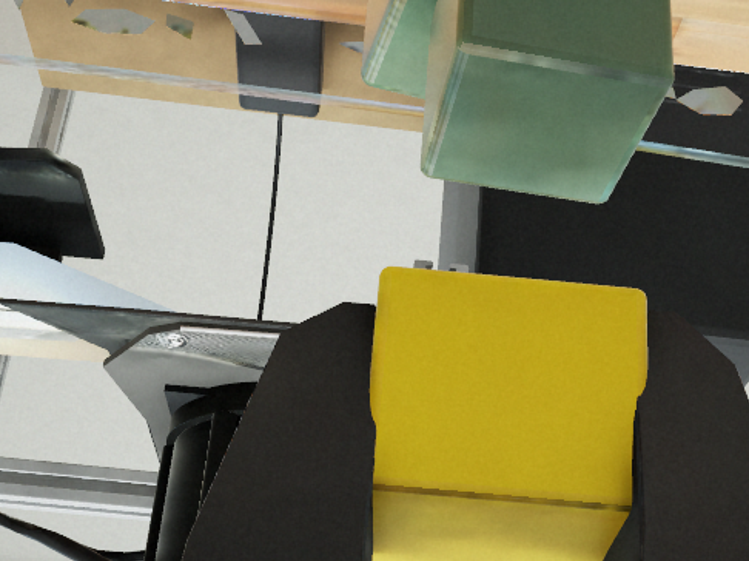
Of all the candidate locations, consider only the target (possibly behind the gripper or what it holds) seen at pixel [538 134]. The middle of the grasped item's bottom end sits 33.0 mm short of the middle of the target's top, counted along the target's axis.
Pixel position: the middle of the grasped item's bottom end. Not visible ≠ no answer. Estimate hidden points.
(500, 334)
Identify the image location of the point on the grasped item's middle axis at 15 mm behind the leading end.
(494, 449)
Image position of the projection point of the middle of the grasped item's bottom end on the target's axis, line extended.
(532, 349)
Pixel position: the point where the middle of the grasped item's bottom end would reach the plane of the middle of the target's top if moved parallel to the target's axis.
(509, 116)
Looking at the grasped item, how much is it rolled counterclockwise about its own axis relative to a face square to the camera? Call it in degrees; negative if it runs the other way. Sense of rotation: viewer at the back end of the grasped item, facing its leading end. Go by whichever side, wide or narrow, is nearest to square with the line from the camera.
-6
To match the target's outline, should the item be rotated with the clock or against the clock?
with
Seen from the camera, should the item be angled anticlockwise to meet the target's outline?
No
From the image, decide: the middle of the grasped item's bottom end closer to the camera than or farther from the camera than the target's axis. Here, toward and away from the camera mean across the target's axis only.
Closer
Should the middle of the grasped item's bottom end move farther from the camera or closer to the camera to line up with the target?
Farther
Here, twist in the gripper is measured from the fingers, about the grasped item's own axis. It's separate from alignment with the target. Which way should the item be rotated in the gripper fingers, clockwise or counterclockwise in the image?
Counterclockwise
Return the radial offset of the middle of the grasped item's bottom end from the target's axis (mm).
5.5
